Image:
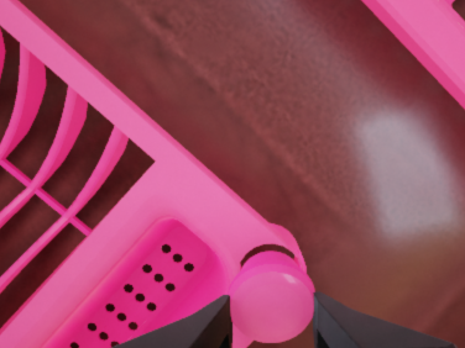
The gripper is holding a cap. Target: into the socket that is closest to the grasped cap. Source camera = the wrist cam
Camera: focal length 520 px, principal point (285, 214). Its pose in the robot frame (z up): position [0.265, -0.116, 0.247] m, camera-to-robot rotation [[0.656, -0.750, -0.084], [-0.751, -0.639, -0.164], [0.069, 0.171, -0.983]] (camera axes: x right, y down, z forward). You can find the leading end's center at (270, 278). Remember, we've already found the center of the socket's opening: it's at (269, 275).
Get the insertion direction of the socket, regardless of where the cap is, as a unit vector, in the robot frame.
[0.00, 0.00, -1.00]

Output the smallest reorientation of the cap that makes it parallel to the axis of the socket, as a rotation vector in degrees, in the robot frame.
[-8, 10, 0]

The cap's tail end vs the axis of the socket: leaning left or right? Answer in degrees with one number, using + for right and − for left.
-2

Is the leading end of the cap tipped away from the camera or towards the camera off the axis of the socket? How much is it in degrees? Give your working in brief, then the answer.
If it were straight, the cap would be seen about 17° from end-on
It's seen about 29° from end-on
Its tail end leans 29 - 17 = 12° away from the camera, so its leading end points towards the camera
So: 12° towards
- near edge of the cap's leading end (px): (266, 251)
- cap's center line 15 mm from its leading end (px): (271, 300)
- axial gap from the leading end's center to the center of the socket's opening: 4.6 mm
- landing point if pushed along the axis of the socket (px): (269, 274)
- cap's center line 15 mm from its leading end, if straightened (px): (272, 291)
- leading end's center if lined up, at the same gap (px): (269, 278)
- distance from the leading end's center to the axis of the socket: 0.2 mm
